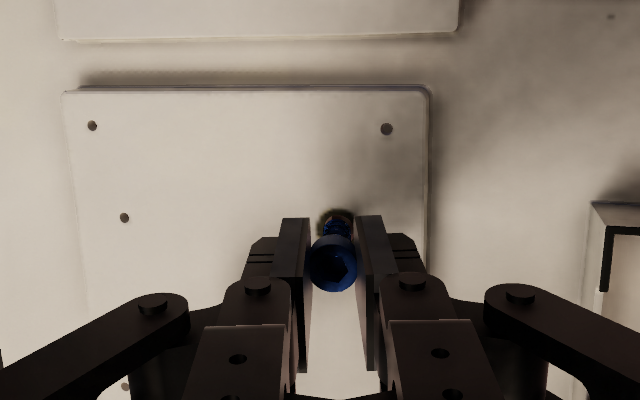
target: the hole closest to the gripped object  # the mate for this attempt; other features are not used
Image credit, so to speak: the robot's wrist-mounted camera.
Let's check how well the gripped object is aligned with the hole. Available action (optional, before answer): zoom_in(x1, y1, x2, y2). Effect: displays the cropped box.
zoom_in(270, 190, 370, 290)
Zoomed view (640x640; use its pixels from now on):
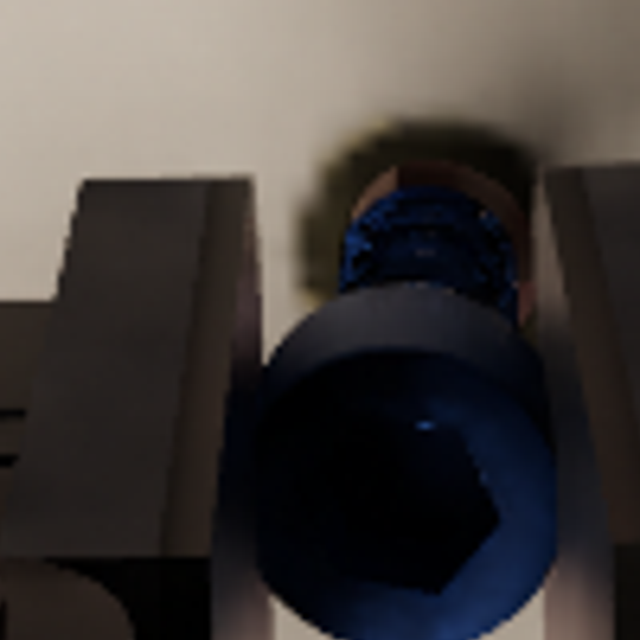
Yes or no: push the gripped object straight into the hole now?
No. Tilt the gripped object's rear end 11 deg left, pivoting on its leading end. Then guide it straight in.
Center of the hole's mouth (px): (441, 261)
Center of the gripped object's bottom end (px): (428, 266)
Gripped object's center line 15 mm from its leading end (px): (414, 382)
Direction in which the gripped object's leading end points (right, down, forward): [0.06, -0.27, 0.96]
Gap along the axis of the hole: 1.0 mm
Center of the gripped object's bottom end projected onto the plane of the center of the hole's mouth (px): (434, 258)
